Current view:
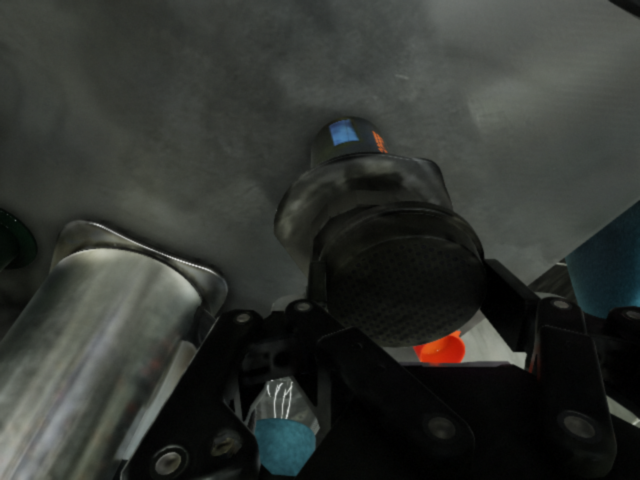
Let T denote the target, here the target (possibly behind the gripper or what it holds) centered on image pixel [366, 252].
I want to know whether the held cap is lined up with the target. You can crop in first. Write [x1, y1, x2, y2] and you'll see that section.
[260, 100, 530, 370]
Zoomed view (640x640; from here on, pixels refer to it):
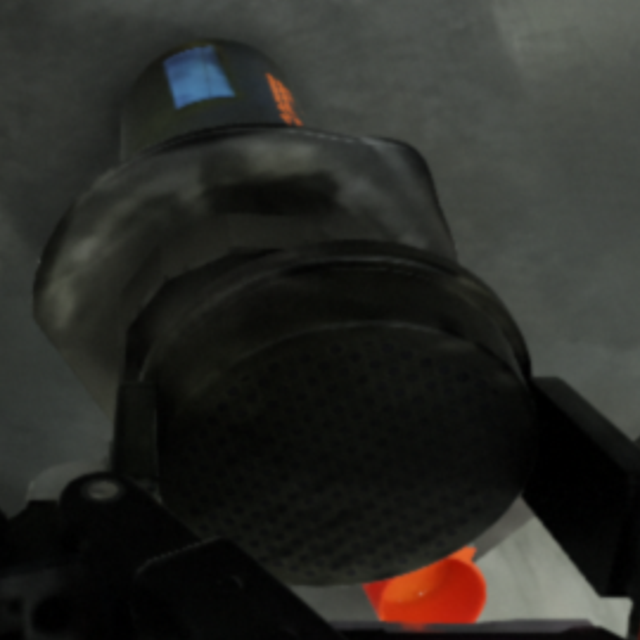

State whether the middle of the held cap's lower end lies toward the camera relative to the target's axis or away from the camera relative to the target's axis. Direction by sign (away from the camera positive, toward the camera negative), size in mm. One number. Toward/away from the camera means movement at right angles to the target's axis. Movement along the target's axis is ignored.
-11.3

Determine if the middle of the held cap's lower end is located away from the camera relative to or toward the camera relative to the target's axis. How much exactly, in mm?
Toward, 11.3 mm

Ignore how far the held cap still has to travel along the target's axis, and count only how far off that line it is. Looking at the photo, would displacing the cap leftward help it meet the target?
Yes

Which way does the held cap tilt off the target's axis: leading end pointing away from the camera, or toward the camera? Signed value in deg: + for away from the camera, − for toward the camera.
-1

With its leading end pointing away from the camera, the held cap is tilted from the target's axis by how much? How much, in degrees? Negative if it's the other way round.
-1

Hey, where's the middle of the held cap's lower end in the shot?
(327, 402)

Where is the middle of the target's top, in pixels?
(251, 362)

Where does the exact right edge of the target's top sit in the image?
(389, 332)

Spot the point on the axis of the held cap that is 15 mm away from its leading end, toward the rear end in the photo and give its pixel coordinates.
(341, 459)

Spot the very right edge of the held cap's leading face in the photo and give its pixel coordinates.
(526, 364)

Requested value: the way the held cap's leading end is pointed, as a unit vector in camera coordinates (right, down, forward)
[0.00, -0.62, 0.79]

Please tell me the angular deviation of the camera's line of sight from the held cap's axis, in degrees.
44 deg

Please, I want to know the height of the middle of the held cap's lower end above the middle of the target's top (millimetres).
30.6 mm

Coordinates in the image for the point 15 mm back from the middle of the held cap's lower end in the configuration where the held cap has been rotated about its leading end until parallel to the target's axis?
(342, 457)

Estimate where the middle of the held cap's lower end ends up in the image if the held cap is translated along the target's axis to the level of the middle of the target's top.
(302, 311)
